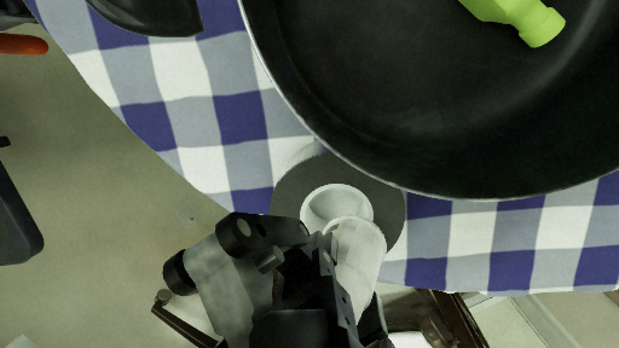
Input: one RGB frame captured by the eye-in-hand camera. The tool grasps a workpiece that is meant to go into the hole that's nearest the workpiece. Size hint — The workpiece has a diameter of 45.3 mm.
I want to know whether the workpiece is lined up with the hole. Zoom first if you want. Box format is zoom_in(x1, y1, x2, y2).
zoom_in(280, 130, 460, 310)
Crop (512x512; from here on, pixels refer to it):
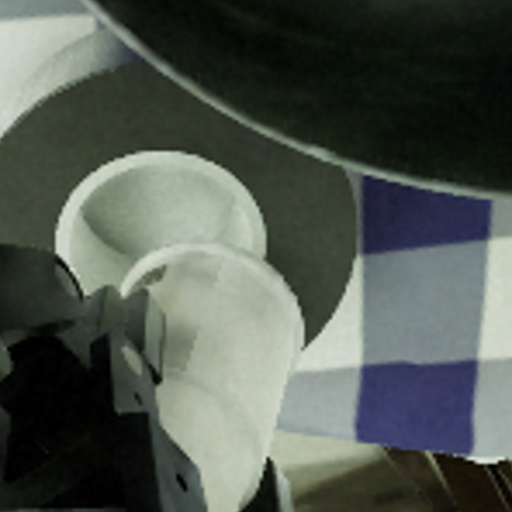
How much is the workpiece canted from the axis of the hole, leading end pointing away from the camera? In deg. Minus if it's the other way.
6
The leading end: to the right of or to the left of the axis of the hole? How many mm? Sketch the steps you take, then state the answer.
Leading end at (207, 323), hole at (160, 247)
Gap along the axis ≈ 28.2 mm
Pushed straight in, it lands at (199, 265)
Its miss has a component of 36.8 px to the right
Scale that way ≈ 3.67 px/mm
Offset = 36.8 / 3.67 = 10.0 mm
Answer: Right, 10.0 mm
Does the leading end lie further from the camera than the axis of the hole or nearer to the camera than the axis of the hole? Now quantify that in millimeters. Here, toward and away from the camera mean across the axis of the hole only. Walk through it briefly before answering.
Leading end at (207, 323), hole at (160, 247)
Gap along the axis ≈ 28.2 mm
Pushed straight in, it lands at (199, 265)
Its miss has a component of 21.4 px further from the camera
Scale that way ≈ 3.21 px/mm
Offset = 21.4 / 3.21 = 6.7 mm
Answer: Further, 6.7 mm
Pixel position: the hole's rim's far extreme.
(169, 324)
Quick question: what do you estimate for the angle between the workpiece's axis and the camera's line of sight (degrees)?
30°
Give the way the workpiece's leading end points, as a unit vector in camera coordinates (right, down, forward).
[0.30, -0.27, 0.92]
